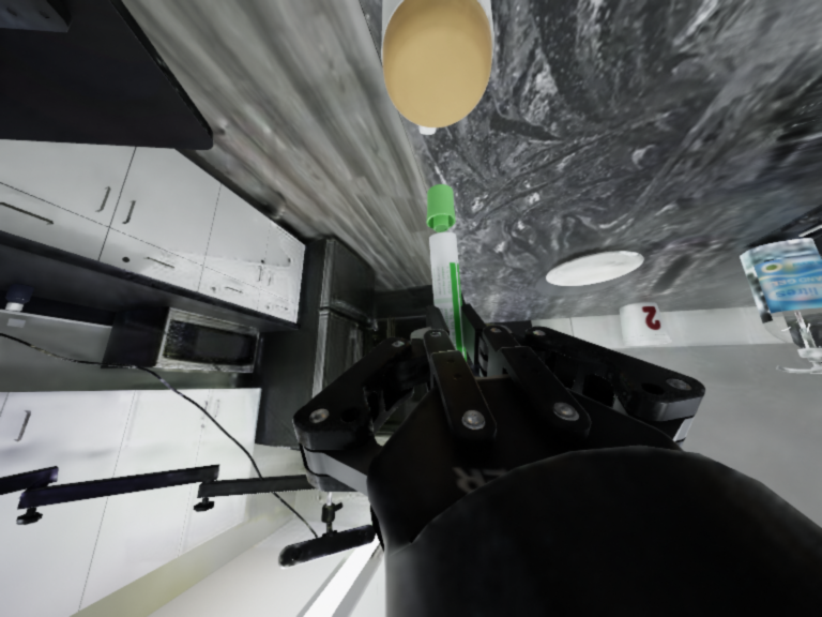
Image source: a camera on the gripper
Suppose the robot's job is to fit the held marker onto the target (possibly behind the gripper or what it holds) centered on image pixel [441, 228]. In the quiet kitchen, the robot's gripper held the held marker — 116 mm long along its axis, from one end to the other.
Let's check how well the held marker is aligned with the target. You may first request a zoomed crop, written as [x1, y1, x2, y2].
[390, 190, 500, 300]
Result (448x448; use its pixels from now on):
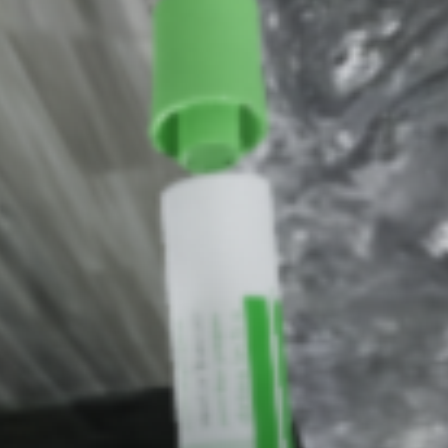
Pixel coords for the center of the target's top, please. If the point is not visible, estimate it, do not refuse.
(209, 159)
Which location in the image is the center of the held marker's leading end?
(215, 188)
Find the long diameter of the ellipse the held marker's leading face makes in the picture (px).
110 px
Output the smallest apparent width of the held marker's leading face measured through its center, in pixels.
34 px
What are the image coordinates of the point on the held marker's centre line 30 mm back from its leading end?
(230, 379)
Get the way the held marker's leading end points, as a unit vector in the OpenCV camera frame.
[-0.07, -1.00, 0.06]
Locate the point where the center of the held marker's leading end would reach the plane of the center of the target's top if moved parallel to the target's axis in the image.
(214, 160)
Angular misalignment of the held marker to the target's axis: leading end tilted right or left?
left
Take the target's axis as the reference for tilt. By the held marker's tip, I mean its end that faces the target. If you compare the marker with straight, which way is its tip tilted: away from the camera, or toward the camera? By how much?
Toward the camera, 13 degrees
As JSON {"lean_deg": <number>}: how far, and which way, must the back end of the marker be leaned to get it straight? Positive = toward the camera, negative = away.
{"lean_deg": 13}
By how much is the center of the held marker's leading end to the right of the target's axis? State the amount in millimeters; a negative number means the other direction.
0.7
